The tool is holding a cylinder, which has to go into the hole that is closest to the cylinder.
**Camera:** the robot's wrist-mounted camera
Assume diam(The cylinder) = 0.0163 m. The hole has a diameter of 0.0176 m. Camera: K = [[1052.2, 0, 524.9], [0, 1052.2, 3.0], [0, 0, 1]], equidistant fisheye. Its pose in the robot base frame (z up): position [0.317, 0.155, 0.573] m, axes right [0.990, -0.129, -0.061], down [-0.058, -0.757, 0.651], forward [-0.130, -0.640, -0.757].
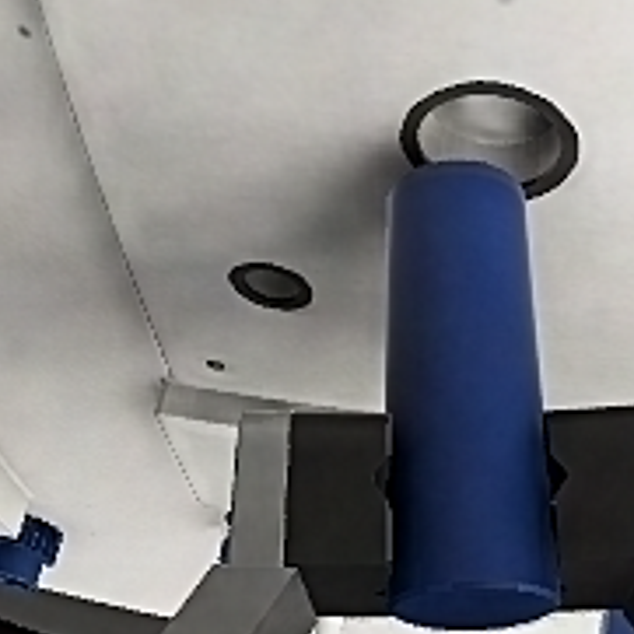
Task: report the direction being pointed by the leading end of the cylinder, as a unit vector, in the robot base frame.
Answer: [-0.13, 0.03, -0.99]
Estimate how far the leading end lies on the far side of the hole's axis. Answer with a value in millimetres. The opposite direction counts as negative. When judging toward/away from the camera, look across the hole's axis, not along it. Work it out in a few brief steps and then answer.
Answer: Leading end at [456, 200], hole at [489, 145]
Gap along the axis ≈ 7.3 mm
Pushed straight in, it lands at [462, 153]
Its miss has a component of 11.4 px further from the camera
Scale that way ≈ 5.31 px/mm
Offset = 11.4 / 5.31 = 2.1 mm
So: 2.1
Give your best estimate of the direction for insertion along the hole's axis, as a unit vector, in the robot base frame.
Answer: [0.00, 0.00, -1.00]
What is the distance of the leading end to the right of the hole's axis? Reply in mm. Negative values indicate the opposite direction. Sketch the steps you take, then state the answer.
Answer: Leading end at [456, 200], hole at [489, 145]
Gap along the axis ≈ 7.3 mm
Pushed straight in, it lands at [462, 153]
Its miss has a component of 25.2 px to the left
Scale that way ≈ 8.13 px/mm
Offset = 25.2 / 8.13 = 3.1 mm
So: -3.1
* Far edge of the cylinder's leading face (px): [452, 239]
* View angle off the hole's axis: 49 degrees
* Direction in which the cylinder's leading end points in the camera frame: [-0.07, -0.66, 0.75]
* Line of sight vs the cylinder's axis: 52 degrees
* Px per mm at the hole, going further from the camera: 5.4
